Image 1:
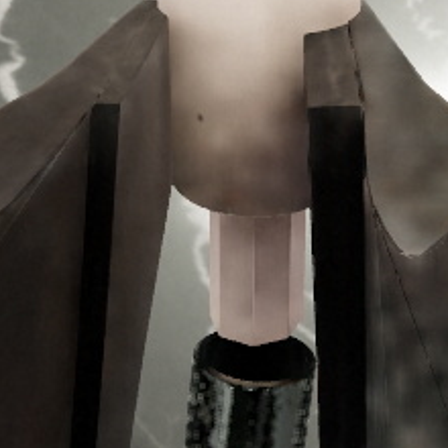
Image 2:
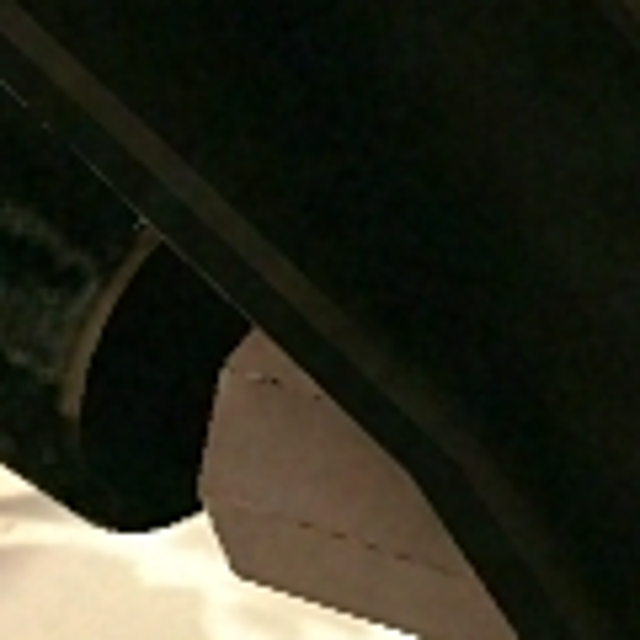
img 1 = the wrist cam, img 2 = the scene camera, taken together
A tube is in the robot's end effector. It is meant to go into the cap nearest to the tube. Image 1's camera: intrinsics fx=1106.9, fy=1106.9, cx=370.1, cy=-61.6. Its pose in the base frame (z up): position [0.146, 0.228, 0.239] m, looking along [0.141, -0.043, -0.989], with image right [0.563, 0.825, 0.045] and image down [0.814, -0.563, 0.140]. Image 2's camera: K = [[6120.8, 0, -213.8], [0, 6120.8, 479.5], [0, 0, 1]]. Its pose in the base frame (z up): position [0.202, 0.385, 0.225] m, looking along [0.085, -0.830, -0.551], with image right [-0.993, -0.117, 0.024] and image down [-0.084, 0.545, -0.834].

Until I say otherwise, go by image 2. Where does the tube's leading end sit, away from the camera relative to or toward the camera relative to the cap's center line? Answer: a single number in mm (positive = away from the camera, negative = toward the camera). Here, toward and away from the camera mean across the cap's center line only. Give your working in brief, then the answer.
Image 2: leading end at [301, 429], cap at [208, 346]
Image 1: leading end at [256, 316], cap at [255, 355]
Let g be the gap along the axis, d the offset away from image 2's camera, and s the offset downward in image 2
s ≈ 0.9 mm
In image 2 it looks 4.9 mm out along the axis: 0.83 g + 0.56 d = 4.9
In image 1 it looks -0.5 mm across the axis (right is positive): -0.75 d + 0.66 s = -0.5
Solving: g = 4.9 mm, d = 1.5 mm
Final answer: 1.5
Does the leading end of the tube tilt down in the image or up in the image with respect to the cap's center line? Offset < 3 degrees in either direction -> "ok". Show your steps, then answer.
Leading end at [301, 429]
10 mm back along its center line: [501, 490]
If it were straight, that would be at [484, 540]
The difference has a component of 51.4 px up in the image
At about 25.57 px/mm, that's 51.4 / 25.57 = 2.0 mm
Its rear end leans asin(2.0 / 10) = 12° that way, so its leading end points down in the image
Final answer: Down
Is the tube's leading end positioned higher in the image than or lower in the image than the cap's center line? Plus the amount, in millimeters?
Lower, 0.9 mm
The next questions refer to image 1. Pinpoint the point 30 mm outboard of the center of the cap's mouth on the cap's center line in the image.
[279, 149]
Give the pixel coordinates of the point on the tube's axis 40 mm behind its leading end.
[259, 55]
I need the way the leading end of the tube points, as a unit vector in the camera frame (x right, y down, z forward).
[-0.04, 0.95, 0.30]
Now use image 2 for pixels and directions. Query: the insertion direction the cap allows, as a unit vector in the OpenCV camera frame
[-0.67, -0.44, 0.60]
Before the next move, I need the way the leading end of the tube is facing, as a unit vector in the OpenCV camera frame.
[-0.73, -0.25, 0.64]
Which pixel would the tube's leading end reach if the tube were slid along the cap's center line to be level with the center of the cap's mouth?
[213, 375]
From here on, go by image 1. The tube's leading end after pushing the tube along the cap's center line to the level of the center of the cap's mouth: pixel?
[252, 349]
